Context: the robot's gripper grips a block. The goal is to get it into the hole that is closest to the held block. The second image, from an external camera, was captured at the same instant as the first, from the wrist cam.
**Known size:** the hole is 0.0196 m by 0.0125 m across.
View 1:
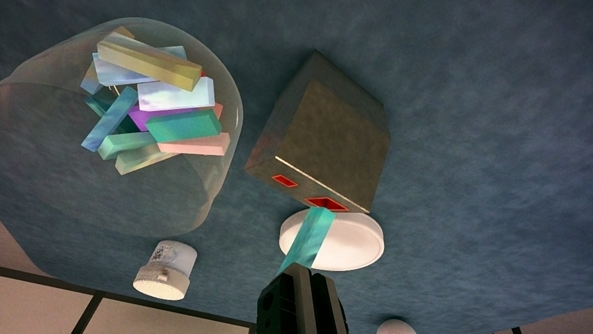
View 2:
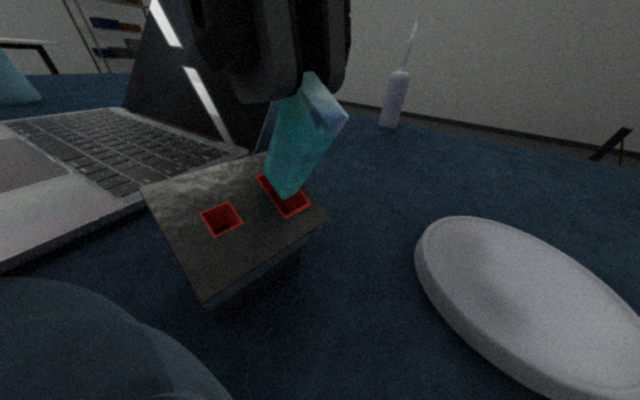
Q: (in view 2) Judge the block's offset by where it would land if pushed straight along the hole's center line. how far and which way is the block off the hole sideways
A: 2.8 mm left
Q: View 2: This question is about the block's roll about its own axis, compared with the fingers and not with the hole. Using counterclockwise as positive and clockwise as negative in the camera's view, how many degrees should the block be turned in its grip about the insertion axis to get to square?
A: -6°
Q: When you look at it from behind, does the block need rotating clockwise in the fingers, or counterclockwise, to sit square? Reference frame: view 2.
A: clockwise
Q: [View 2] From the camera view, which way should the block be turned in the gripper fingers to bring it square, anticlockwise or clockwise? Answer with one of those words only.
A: clockwise
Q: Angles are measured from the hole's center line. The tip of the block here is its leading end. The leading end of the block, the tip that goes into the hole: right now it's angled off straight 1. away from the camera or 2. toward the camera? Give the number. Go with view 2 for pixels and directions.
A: 1
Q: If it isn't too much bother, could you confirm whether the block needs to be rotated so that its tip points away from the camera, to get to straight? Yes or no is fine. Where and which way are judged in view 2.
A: No
